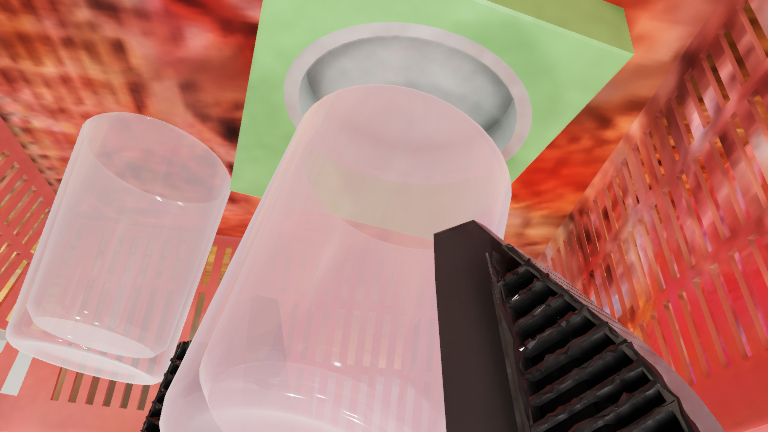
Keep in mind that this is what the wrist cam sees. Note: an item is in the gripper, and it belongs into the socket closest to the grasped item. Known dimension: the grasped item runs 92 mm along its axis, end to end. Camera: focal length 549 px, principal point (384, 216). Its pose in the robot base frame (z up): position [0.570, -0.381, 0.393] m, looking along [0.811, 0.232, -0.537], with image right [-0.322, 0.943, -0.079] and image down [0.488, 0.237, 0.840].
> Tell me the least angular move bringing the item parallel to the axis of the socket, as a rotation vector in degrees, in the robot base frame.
[-13, 12, 0]

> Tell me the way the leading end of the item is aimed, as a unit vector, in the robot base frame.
[0.21, 0.22, -0.95]

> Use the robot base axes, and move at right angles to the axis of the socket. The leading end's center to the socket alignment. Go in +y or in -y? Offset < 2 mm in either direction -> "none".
none

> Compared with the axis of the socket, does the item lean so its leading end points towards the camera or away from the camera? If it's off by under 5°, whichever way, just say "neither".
away

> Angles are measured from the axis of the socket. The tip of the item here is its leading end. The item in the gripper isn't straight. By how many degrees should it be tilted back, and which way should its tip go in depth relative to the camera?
16°, tip toward the camera

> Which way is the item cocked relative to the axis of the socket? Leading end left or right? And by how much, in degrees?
right, 8°

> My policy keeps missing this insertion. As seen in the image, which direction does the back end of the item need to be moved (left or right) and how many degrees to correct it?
Right, 8 degrees

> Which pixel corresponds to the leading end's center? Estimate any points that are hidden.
(400, 175)

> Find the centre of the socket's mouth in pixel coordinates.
(407, 117)

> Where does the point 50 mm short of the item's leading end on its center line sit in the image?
(358, 305)

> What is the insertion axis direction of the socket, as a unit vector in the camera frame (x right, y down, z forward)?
[0.08, -0.84, 0.54]

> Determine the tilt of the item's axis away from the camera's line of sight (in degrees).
38°

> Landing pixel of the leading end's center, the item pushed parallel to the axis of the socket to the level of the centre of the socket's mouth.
(405, 117)
